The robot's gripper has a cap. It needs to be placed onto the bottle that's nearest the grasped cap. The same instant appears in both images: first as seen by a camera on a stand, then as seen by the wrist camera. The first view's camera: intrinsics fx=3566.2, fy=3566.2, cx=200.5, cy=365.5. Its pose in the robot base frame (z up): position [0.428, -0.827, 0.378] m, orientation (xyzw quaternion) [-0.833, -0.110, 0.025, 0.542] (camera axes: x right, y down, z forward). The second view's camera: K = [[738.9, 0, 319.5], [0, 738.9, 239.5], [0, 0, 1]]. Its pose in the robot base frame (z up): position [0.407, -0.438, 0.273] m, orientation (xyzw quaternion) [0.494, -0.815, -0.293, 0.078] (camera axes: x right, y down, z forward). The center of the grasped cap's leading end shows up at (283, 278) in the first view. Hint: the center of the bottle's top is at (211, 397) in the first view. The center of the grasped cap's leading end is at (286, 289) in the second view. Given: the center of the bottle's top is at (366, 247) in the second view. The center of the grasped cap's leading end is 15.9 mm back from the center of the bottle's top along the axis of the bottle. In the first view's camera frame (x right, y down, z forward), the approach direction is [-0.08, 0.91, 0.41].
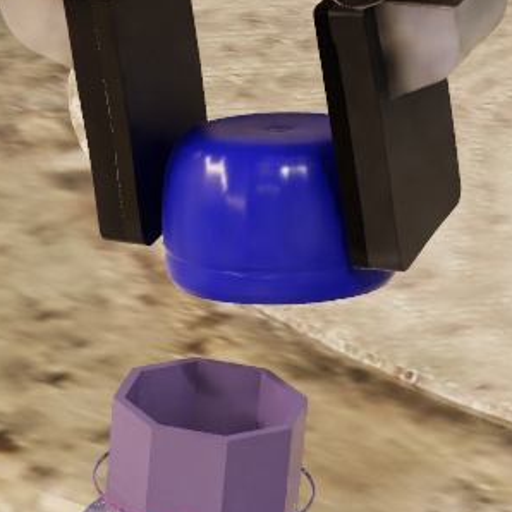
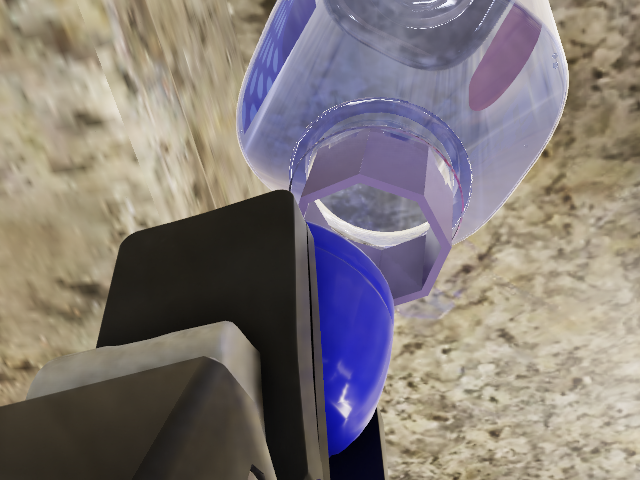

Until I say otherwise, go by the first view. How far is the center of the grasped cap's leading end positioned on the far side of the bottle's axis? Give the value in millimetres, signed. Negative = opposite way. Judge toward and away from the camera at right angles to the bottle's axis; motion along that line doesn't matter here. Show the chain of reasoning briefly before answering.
The first view: leading end at (283, 278), bottle at (211, 397)
The second view: leading end at (286, 289), bottle at (366, 247)
Let g be the gap along the axis, d the offset away from the first view's camera, and s the offset to the right in the first view
s ≈ 8.1 mm
In the first view it looks 16.8 mm out along the axis: 0.91 g + 0.42 d = 16.8
In the second view it looks -9.9 mm across the axis (right is positive): -0.68 d - 0.73 s = -9.9
Solving: g = 15.8 mm, d = 5.9 mm
=> 5.9

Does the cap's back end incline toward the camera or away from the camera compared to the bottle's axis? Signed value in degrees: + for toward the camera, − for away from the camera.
-9

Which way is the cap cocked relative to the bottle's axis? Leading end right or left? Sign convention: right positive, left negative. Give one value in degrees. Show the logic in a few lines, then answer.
Leading end at (283, 278)
20 mm back along its center line: (279, 132)
If it were straight, that would be at (296, 139)
The difference has a component of 17.3 px left
At about 7.54 px/mm, that's 17.3 / 7.54 = 2.3 mm
Its back end leans asin(2.3 / 20) = 7° that way, so its leading end points right
=> 7
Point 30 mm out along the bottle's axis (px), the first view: (229, 191)
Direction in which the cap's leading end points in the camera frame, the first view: [0.03, 0.97, 0.26]
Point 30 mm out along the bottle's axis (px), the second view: (339, 381)
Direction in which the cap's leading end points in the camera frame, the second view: [0.21, -0.69, 0.69]
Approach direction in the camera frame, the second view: [0.16, -0.55, 0.82]
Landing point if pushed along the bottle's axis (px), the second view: (306, 228)
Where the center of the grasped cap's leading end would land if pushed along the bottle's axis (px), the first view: (272, 385)

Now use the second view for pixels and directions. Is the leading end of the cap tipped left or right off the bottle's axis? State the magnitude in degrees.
0°
